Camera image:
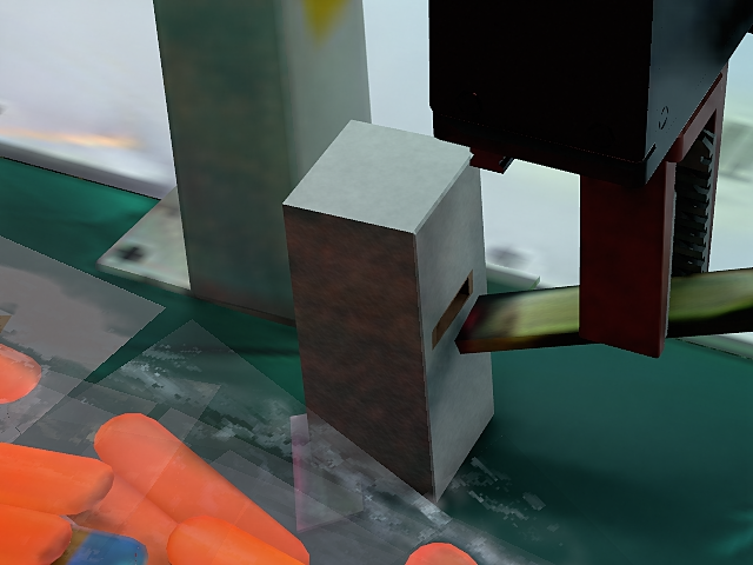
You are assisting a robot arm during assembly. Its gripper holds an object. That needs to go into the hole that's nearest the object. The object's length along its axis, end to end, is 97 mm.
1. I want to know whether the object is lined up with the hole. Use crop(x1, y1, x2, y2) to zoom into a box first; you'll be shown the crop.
crop(390, 240, 580, 430)
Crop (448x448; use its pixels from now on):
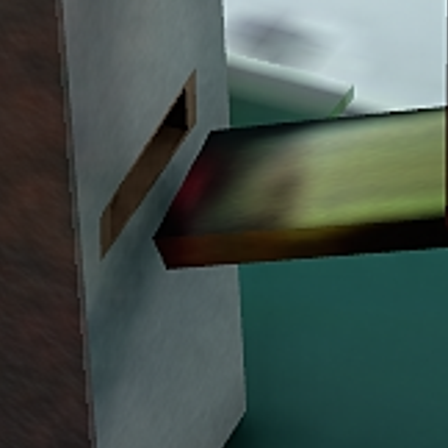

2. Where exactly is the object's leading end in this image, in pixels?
(184, 199)

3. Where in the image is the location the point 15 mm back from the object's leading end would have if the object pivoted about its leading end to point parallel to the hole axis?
(319, 231)

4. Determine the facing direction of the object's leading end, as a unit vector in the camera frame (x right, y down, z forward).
[-0.82, 0.09, 0.57]

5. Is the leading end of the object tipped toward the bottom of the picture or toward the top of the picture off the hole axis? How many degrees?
15.8 degrees down

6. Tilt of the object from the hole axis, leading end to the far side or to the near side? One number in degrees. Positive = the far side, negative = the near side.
14.1

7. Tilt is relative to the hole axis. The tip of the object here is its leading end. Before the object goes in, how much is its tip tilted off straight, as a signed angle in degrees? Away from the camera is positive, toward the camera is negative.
+14.1°

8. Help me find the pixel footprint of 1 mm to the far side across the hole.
3.4

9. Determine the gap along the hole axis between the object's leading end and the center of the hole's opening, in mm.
4

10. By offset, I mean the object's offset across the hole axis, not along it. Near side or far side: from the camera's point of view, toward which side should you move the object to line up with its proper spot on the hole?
Near side

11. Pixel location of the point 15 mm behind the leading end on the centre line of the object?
(309, 187)

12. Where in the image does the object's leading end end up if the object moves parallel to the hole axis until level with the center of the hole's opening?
(151, 192)

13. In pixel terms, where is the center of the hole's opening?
(148, 163)
